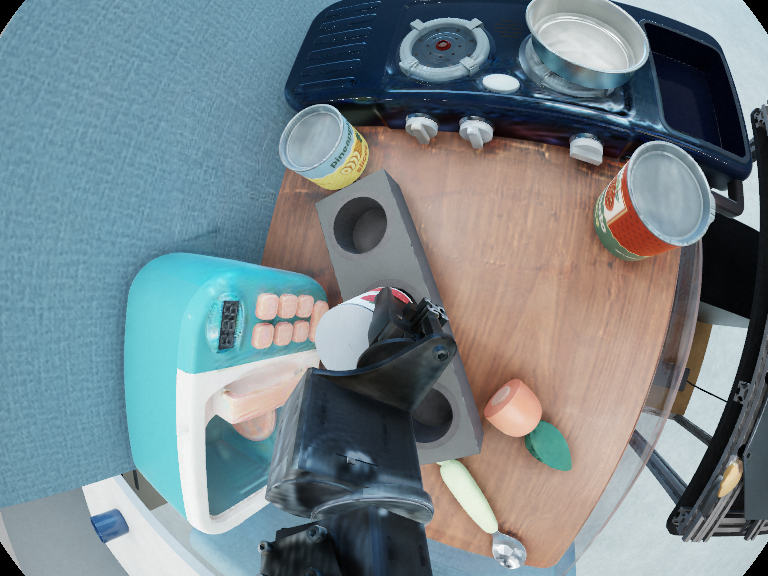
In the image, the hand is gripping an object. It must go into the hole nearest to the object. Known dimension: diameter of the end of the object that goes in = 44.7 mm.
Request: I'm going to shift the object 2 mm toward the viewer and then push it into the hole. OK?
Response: Not yet. That move goes the wrong way. Tilt the object's back end 12° toward the top of the picture, pivoting on its leading end. Move the object 2 mm away from the viewer. Then guide it straight in.
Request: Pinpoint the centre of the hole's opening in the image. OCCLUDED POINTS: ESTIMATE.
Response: (389, 318)
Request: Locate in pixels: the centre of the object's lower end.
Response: (386, 318)
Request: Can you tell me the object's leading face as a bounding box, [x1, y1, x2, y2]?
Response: [357, 286, 418, 348]
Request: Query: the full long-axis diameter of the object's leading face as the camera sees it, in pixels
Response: 64
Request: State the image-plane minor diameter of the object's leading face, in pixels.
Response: 58
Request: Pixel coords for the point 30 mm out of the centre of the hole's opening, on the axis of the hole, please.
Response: (373, 320)
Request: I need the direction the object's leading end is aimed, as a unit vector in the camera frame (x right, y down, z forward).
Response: [0.32, -0.16, 0.94]
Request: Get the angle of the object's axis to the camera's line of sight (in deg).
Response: 23
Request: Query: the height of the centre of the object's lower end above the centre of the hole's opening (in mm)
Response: 11
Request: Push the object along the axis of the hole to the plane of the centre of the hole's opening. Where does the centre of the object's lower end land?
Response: (392, 317)
